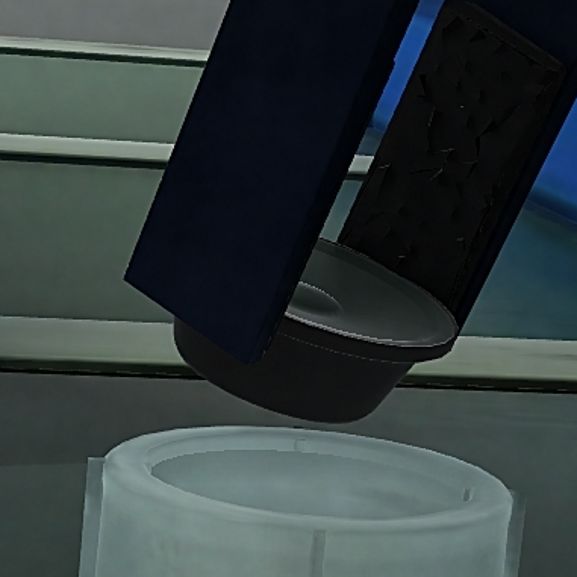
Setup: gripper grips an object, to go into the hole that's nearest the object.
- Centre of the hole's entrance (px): (308, 473)
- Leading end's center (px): (269, 383)
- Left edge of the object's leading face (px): (173, 350)
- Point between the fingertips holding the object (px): (298, 306)
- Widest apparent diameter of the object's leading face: 202 px
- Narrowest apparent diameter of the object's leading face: 63 px
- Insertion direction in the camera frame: [-0.10, 0.97, 0.22]
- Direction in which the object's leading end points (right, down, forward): [-0.34, 0.88, 0.32]
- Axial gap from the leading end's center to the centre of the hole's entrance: 6 mm
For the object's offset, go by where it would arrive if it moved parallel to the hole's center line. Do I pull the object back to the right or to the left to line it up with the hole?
right
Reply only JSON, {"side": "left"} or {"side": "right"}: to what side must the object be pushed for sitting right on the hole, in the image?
{"side": "right"}
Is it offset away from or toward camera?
Away
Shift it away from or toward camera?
Toward
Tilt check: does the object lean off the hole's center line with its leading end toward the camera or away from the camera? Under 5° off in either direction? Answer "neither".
Away
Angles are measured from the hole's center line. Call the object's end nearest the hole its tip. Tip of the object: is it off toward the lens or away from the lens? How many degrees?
Away from the lens, 7°
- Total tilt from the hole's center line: 16°
